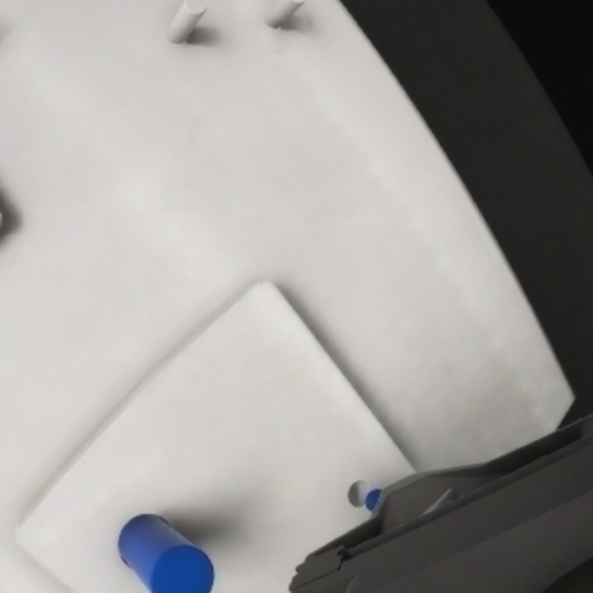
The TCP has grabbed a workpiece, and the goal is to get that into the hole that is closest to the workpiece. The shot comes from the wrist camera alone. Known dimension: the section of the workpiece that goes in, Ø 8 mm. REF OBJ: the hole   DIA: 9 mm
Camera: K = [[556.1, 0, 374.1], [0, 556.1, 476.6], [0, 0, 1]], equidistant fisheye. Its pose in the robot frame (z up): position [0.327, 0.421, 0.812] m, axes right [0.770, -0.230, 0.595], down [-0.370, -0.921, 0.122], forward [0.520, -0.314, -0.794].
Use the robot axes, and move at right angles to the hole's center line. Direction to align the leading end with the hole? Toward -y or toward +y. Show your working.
Move toward the bottom of the picture ≈ -0.8 mm, along [-0.57, -0.82, 0.00]
Move further from the camera ≈ -4.0 mm, along [0.82, -0.57, 0.00]
y: -0.8 × -0.82 + -4.0 × -0.57 = 2.9 mm
Answer: +y
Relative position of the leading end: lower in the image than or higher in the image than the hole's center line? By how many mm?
0.8 mm lower
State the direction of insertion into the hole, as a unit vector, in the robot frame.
[0.00, 0.00, -1.00]
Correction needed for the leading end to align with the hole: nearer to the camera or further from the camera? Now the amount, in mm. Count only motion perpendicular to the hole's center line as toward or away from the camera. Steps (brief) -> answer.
Leading end at x=375, y=500, hole at x=359, y=493
Gap along the axis ≈ 4.4 mm
Pushed straight in, it lands at x=367, y=498
Its miss has a component of 9.2 px further from the camera
Scale that way ≈ 2.33 px/mm
Offset = 9.2 / 2.33 = 3.9 mm
Answer: 3.9 mm nearer
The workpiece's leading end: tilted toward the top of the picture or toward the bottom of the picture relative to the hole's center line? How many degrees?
Unclear from this view: probably between 12° up and 17° down. A closer look or another angle would help.
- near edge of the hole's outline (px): x=349, y=491
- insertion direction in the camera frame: [-0.59, -0.12, 0.79]
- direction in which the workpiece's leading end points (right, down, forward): [-0.44, -0.16, 0.88]
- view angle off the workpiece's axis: 29°
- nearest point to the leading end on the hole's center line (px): x=367, y=495
